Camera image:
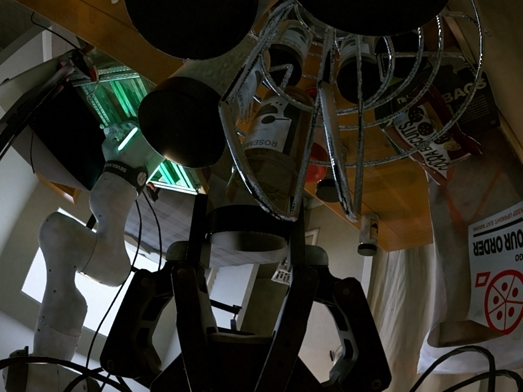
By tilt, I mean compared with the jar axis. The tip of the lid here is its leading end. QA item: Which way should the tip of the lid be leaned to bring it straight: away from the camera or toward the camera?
The tip should be leaned 3.7° away from the camera.

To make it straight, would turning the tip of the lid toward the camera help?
No

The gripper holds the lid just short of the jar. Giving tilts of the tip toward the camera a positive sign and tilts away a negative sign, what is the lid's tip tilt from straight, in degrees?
+3.7°

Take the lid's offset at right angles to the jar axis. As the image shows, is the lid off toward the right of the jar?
No

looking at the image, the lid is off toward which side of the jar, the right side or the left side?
the left side

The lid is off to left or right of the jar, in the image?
Left

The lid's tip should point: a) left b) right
b
